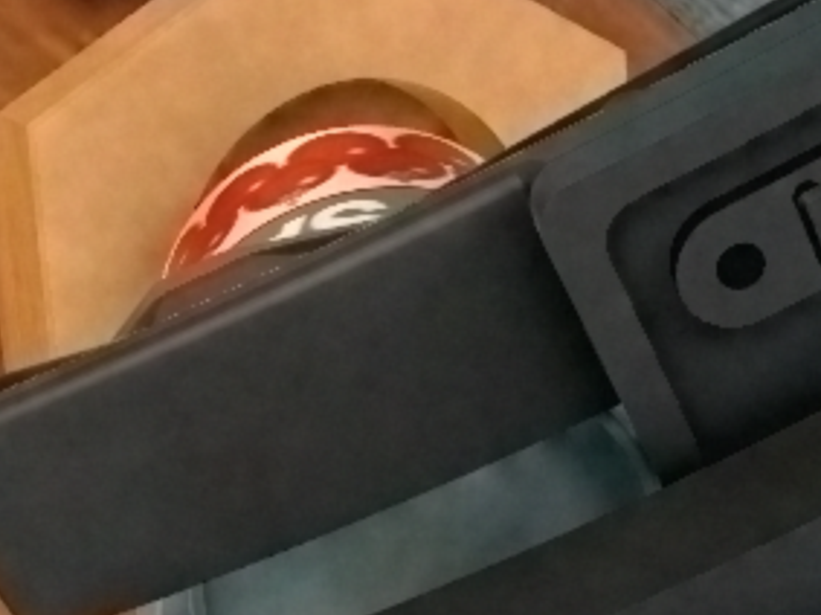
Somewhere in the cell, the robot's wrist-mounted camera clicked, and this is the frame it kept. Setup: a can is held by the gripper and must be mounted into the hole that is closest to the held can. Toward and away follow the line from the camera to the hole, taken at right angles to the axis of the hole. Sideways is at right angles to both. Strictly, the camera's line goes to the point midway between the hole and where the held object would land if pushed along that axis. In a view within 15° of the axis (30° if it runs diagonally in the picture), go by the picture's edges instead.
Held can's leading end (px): [361, 318]
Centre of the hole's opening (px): [368, 274]
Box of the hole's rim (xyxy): [179, 78, 537, 463]
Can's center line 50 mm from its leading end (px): [403, 471]
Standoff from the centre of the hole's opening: 15.4 mm
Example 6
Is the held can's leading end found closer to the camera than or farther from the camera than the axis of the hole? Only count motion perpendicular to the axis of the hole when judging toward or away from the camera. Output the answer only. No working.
Closer
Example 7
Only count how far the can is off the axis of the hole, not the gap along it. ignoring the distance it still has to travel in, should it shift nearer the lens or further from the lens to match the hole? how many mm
further from the lens, 6.0 mm
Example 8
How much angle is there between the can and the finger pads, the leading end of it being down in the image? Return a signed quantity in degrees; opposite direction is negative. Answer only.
-1
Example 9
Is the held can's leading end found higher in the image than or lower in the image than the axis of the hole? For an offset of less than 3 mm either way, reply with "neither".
Lower
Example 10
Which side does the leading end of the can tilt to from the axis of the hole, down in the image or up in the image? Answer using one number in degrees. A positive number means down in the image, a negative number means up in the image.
-18
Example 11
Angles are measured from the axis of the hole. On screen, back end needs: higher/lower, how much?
Higher, 18°
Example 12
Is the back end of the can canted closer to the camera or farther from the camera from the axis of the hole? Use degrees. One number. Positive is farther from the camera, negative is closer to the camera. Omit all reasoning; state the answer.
-12
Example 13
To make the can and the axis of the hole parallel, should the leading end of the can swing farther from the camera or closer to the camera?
Closer
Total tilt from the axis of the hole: 22 degrees
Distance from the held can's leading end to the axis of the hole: 9.3 mm
